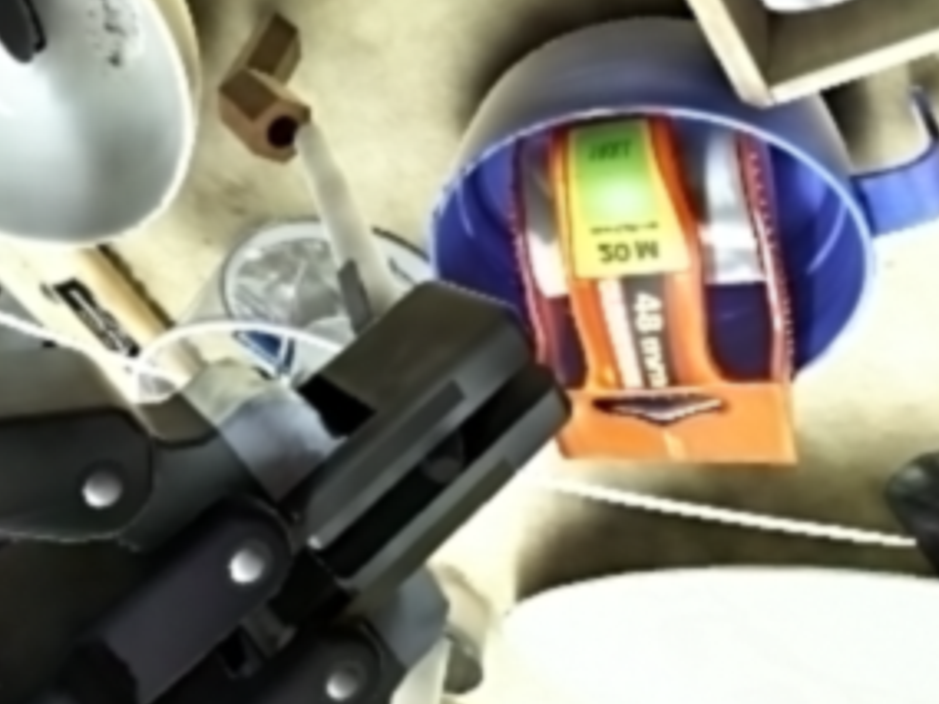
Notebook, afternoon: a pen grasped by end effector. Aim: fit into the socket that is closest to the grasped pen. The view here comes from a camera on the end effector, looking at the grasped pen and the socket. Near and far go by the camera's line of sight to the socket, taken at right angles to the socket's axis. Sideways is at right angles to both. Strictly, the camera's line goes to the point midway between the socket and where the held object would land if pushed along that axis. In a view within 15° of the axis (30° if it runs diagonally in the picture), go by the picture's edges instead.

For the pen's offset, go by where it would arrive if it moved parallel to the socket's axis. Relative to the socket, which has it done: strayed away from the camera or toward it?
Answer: away

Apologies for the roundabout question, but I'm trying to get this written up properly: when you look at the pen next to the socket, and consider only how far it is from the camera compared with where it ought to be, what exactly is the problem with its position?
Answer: It's too far from the camera

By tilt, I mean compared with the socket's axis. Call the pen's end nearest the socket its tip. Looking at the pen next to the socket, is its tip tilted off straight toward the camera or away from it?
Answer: Its tip is tilted off away from the camera.
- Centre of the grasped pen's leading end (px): x=310, y=138
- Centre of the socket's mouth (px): x=282, y=131
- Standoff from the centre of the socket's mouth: 8.9 mm
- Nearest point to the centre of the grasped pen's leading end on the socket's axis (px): x=296, y=144
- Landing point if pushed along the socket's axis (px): x=296, y=126
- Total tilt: 20°
